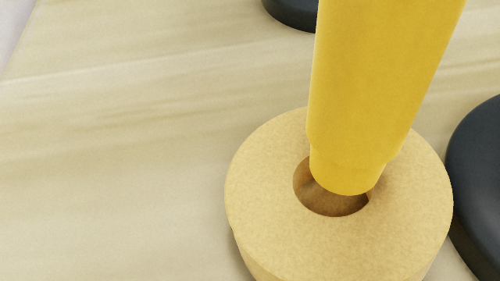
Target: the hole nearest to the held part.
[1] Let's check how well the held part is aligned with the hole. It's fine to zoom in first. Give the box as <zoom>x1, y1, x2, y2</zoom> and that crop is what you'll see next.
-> <zoom>190, 0, 460, 270</zoom>
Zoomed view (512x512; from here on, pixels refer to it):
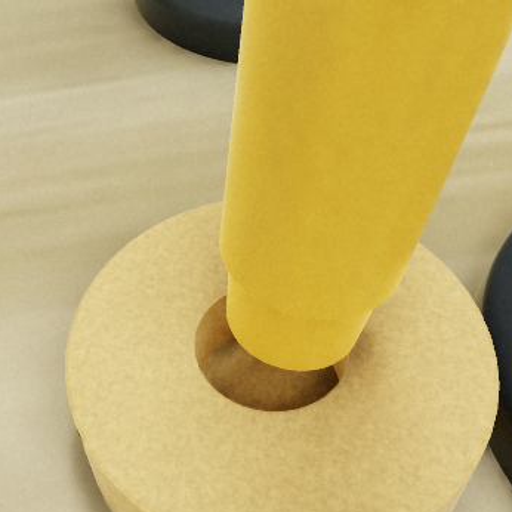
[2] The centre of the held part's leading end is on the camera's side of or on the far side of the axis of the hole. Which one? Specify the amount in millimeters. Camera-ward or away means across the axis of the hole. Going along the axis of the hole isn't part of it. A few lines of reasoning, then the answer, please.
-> Leading end at (291, 318), hole at (270, 343)
Gap along the axis ≈ 4.8 mm
Pushed straight in, it lands at (290, 333)
Its miss has a component of 12.3 px away from the camera
Scale that way ≈ 4.35 px/mm
Offset = 12.3 / 4.35 = 2.8 mm
Answer: far side, 2.8 mm
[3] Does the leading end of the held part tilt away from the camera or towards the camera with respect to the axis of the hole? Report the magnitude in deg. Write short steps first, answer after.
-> If it were straight, the held part would be seen about 36° from end-on
It's seen about 40° from end-on
Its rear end leans 40 - 36 = 4° away from the camera, so its leading end points towards the camera
Answer: towards, 4 degrees
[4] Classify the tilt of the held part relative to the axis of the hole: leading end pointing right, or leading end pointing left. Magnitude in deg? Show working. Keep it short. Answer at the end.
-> Leading end at (291, 318)
50 mm back along its center line: (351, 92)
If it were straight, that would be at (307, 104)
The difference has a component of 43.8 px right
At about 7.61 px/mm, that's 43.8 / 7.61 = 5.8 mm
Its rear end leans asin(5.8 / 50) = 7° that way, so its leading end points left
Answer: left, 7 degrees
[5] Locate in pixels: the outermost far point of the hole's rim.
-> (274, 284)
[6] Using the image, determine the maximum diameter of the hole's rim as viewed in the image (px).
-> 155 px
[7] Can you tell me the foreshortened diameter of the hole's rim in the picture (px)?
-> 126 px
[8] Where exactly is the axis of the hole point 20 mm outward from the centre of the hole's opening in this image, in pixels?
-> (273, 278)
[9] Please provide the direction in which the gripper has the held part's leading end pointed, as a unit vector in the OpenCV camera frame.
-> [0.01, 0.67, 0.74]
